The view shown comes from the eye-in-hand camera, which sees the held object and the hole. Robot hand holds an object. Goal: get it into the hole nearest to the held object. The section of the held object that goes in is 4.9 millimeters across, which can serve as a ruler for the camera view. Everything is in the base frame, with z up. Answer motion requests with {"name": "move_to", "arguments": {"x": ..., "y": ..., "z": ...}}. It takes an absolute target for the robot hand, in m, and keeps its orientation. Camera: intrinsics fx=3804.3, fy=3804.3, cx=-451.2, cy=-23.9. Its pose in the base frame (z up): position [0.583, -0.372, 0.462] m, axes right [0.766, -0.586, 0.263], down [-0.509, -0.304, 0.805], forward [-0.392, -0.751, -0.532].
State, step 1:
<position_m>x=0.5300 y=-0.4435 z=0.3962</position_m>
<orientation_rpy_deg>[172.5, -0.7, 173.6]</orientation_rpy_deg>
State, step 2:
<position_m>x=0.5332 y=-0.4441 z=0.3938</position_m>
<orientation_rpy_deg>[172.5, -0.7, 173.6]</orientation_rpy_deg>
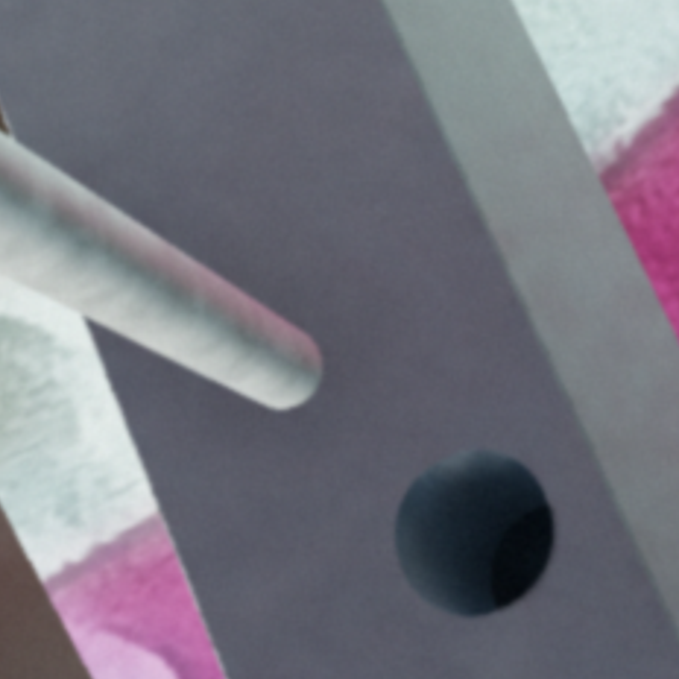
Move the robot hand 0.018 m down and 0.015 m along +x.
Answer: {"name": "move_to", "arguments": {"x": 0.5482, "y": -0.4441, "z": 0.3758}}
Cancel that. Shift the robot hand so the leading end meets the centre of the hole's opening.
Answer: {"name": "move_to", "arguments": {"x": 0.5298, "y": -0.4759, "z": 0.3955}}
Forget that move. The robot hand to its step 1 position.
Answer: {"name": "move_to", "arguments": {"x": 0.5300, "y": -0.4435, "z": 0.3962}}
